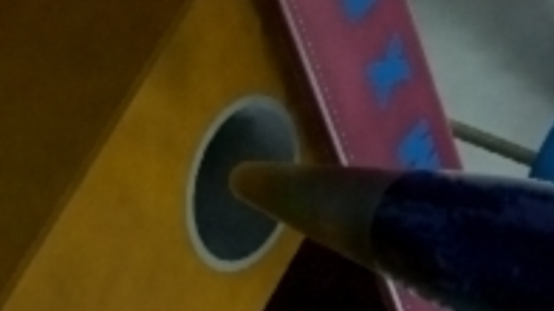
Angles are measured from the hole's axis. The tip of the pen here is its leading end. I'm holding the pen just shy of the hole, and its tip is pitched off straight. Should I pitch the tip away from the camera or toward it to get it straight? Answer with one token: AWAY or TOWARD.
TOWARD
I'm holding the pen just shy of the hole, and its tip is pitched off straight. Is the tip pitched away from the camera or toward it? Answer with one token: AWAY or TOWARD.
AWAY
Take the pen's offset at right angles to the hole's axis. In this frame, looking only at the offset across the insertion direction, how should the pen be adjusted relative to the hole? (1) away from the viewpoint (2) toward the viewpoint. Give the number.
1
